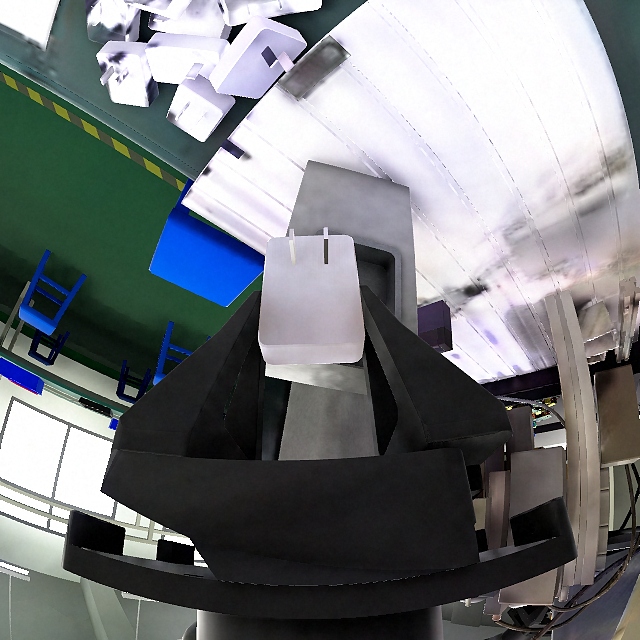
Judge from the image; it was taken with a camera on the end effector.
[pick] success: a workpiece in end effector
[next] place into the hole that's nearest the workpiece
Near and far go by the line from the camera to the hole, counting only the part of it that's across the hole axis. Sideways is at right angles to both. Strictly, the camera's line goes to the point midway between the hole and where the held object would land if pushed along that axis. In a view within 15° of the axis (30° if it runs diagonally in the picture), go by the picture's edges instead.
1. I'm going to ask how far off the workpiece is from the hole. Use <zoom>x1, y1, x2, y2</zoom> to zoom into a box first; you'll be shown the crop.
<zoom>150, 150, 470, 470</zoom>
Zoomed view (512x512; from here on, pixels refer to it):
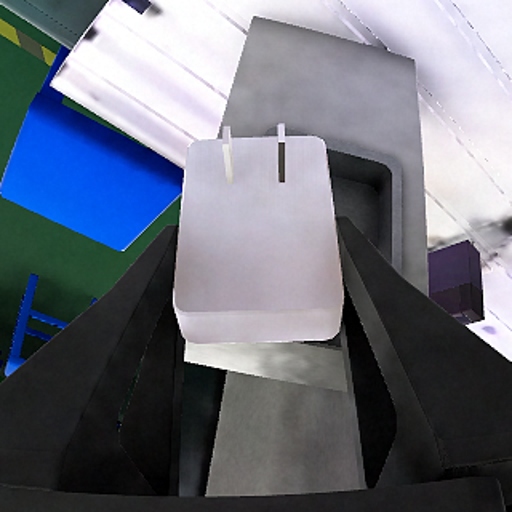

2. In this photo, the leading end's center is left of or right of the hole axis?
Left

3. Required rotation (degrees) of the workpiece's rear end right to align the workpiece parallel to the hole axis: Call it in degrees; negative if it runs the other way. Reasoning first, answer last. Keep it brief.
Leading end at (259, 247)
20 mm back along its center line: (255, 197)
If it were straight, that would be at (274, 203)
The difference has a component of 19.4 px left
At about 4.39 px/mm, that's 19.4 / 4.39 = 4.4 mm
Its rear end leans asin(4.4 / 20) = 13° that way, so its leading end points right
=> 13

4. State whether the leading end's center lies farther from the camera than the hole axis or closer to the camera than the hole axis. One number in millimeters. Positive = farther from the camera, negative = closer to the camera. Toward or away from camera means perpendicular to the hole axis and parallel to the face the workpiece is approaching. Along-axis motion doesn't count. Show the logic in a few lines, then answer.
Leading end at (259, 247), hole at (328, 219)
Gap along the axis ≈ 10.7 mm
Pushed straight in, it lands at (252, 267)
Its miss has a component of 74.8 px closer to the camera
Scale that way ≈ 2.87 px/mm
Offset = 74.8 / 2.87 = 26.1 mm
=> -26.1

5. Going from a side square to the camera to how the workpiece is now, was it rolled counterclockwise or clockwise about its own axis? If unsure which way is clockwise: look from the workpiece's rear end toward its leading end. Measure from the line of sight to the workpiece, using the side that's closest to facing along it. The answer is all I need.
Clockwise

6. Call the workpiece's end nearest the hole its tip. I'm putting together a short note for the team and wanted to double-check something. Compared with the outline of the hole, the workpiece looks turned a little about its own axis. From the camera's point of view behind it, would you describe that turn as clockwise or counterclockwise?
Counterclockwise

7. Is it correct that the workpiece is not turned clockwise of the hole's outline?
Yes

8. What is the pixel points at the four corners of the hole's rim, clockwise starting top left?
(274, 135), (392, 165), (390, 318), (247, 288)

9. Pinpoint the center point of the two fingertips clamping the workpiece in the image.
(257, 238)

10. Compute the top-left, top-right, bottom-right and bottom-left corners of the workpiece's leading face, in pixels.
(193, 173), (322, 169), (341, 340), (180, 345)

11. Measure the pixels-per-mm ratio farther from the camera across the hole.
2.6

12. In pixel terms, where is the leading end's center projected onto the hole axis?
(339, 199)
